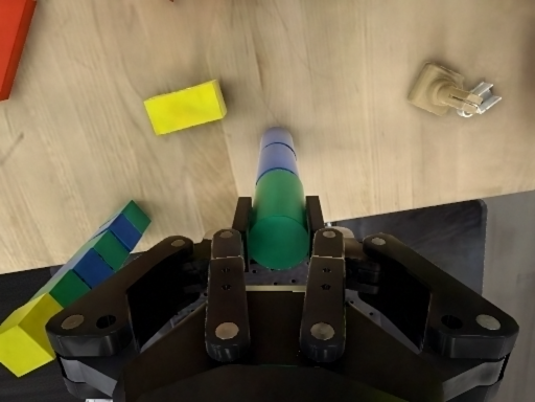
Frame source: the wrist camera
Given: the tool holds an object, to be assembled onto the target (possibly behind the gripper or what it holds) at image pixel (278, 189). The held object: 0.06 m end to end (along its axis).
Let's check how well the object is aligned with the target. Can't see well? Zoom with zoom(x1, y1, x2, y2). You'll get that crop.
zoom(210, 130, 360, 280)
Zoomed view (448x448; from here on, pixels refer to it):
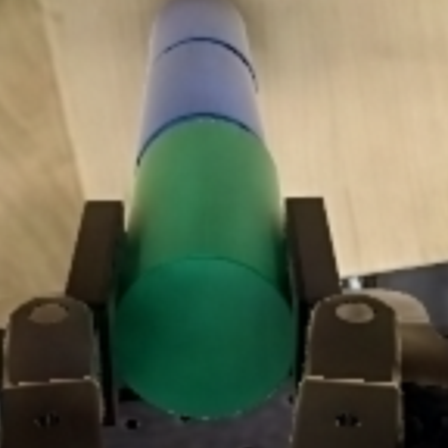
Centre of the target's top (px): [203, 179]
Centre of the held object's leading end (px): [206, 186]
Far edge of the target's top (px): [206, 242]
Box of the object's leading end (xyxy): [135, 118, 279, 250]
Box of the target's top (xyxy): [135, 113, 271, 241]
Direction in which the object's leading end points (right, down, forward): [0.04, -0.42, 0.91]
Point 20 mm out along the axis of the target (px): [205, 216]
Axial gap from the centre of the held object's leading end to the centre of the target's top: 10 mm
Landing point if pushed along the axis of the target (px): [206, 168]
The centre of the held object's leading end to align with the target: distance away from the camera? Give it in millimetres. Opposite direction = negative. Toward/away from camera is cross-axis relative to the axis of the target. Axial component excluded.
2
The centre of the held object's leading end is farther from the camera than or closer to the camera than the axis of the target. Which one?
Closer
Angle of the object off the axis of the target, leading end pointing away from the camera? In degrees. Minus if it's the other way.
-2
